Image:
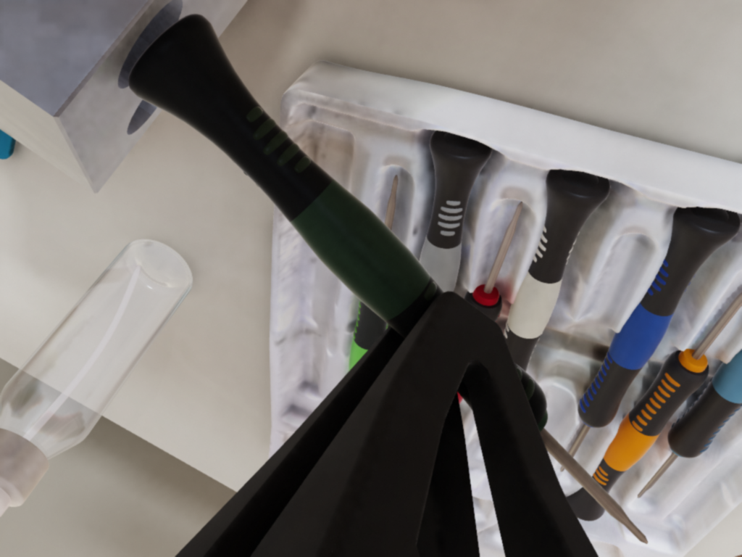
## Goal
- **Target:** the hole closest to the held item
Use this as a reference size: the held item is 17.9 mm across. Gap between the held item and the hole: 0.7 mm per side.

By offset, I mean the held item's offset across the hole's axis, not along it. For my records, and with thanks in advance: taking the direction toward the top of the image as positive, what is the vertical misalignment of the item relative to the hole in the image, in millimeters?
+1 mm

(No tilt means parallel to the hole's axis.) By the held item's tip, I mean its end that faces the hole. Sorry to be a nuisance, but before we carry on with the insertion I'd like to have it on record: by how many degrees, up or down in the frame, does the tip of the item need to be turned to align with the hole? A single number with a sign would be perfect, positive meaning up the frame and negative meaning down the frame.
-9°

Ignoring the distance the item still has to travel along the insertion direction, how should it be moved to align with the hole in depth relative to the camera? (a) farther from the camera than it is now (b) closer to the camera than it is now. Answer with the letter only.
a
